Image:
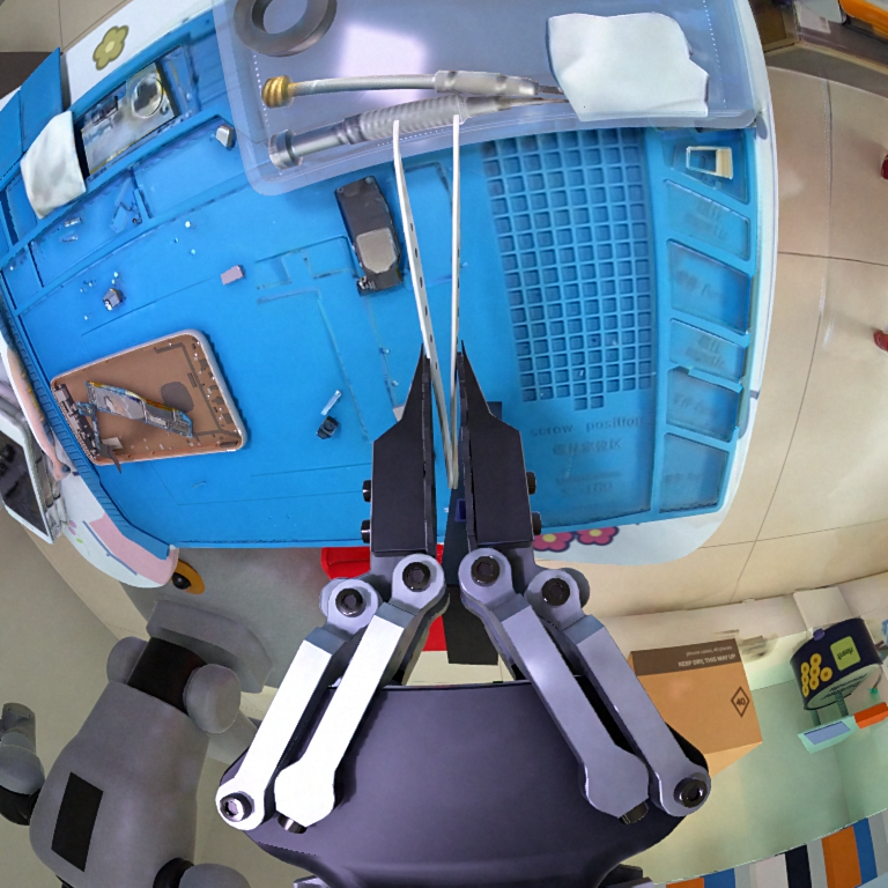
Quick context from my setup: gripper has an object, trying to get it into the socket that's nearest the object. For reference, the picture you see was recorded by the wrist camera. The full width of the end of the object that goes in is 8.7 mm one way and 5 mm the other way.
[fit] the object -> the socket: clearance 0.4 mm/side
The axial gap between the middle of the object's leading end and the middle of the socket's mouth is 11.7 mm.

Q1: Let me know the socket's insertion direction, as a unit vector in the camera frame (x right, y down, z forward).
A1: [0.07, 0.82, 0.57]

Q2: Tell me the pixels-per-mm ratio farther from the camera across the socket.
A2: 2.0

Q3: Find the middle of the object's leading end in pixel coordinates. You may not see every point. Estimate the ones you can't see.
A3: (453, 481)

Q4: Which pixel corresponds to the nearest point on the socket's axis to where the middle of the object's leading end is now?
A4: (464, 484)

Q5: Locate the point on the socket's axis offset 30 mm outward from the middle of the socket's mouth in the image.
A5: (461, 438)

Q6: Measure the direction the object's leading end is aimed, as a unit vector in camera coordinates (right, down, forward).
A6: [0.07, 0.83, 0.56]

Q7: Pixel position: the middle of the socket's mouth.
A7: (465, 510)

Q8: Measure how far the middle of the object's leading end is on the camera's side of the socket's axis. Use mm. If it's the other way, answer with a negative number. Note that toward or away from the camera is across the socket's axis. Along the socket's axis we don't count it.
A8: -2

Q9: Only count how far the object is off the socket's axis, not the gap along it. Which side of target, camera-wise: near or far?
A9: Far.

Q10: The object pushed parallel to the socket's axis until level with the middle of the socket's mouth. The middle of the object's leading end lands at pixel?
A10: (455, 507)

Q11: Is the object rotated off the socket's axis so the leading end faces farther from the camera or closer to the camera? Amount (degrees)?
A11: closer, 1°

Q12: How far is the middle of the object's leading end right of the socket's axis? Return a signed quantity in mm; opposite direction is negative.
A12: -4

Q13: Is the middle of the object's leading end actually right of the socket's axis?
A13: no
